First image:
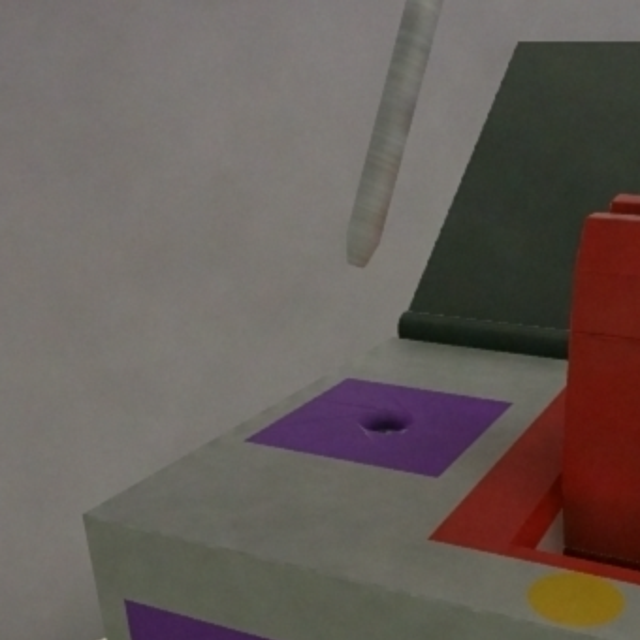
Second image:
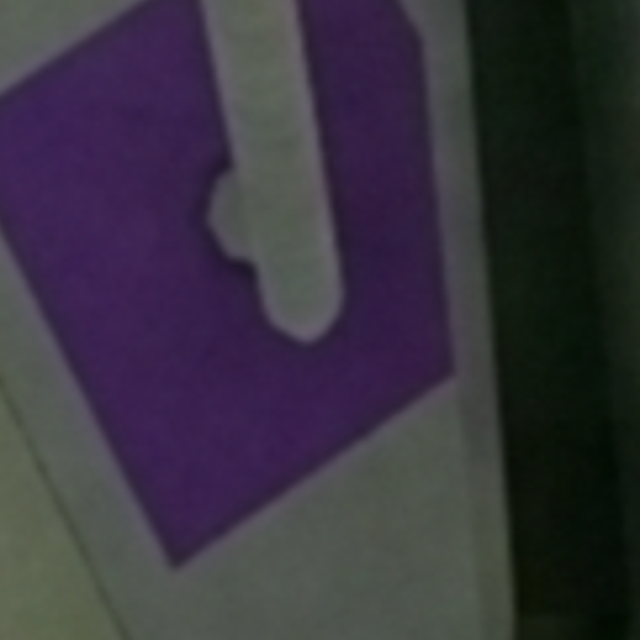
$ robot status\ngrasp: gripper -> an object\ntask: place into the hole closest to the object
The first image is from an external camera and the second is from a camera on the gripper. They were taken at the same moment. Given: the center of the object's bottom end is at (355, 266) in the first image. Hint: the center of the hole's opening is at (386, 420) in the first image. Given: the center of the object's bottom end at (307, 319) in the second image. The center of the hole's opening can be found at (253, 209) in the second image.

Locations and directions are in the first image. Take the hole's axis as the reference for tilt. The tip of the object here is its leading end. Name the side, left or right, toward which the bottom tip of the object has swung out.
left
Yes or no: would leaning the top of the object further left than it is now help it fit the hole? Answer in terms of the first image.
yes
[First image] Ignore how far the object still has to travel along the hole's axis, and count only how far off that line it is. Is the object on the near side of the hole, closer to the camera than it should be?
Yes
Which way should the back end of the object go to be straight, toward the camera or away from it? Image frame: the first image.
Toward the camera, by 11°.
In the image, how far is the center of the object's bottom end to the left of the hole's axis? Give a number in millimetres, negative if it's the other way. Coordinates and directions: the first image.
4.0
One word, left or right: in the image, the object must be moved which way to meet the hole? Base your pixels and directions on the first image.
right
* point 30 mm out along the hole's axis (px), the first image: (381, 241)
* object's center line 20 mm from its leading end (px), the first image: (391, 128)
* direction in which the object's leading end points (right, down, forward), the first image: [-0.28, 0.94, 0.18]
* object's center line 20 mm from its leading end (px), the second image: (282, 185)
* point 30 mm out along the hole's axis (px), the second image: (215, 182)
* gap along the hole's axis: 28.1 mm
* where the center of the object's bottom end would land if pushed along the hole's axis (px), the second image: (333, 330)
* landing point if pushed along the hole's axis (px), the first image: (362, 442)
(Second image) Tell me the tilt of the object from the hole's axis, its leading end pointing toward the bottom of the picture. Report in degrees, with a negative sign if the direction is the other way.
20
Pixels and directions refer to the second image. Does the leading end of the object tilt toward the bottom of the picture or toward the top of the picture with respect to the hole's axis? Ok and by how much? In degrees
20 degrees down
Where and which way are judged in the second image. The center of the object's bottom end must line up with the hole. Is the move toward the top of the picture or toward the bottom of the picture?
up
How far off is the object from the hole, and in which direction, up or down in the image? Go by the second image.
8.0 mm down
